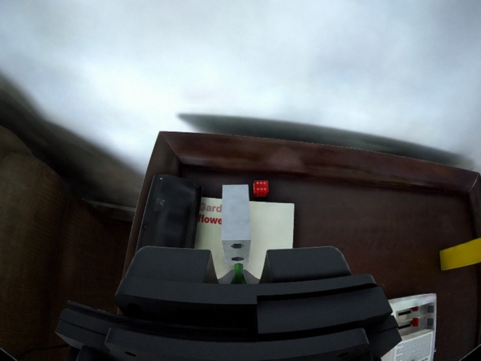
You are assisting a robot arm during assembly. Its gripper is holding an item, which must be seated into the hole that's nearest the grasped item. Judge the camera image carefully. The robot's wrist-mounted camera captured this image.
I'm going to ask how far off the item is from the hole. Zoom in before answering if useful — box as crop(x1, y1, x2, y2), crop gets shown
crop(190, 210, 290, 310)
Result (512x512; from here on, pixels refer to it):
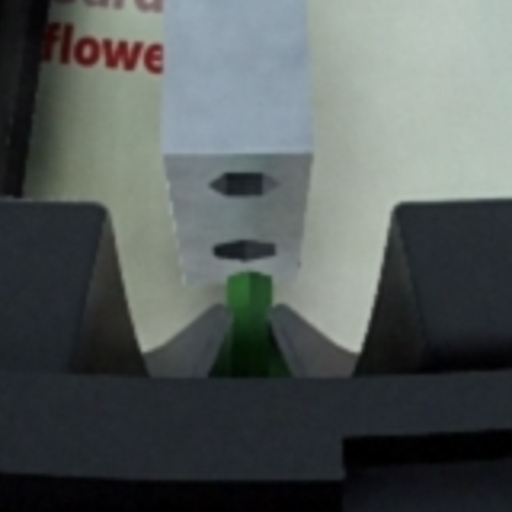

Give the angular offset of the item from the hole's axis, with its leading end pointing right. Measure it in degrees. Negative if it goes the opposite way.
1

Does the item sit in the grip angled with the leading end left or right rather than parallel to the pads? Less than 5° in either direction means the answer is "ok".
ok

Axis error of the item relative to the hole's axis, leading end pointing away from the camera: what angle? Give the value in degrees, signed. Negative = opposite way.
13

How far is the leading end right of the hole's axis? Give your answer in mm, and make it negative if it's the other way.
0.6

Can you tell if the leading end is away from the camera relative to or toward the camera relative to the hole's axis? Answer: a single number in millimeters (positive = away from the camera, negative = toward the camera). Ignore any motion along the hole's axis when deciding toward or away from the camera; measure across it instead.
-4.6

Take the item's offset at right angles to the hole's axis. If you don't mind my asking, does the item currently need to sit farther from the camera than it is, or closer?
farther

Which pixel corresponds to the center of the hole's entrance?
(245, 250)

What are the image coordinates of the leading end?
(249, 281)

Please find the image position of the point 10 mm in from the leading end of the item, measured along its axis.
(249, 339)

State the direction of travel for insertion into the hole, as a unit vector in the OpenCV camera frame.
[-0.03, -0.78, 0.62]

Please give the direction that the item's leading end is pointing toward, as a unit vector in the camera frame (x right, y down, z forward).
[-0.01, -0.62, 0.78]

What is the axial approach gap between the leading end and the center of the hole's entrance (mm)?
6.6 mm

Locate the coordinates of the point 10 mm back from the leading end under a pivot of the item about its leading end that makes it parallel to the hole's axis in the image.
(251, 344)

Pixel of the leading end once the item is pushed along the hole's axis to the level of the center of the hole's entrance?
(248, 241)

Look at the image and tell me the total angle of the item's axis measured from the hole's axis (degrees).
13°
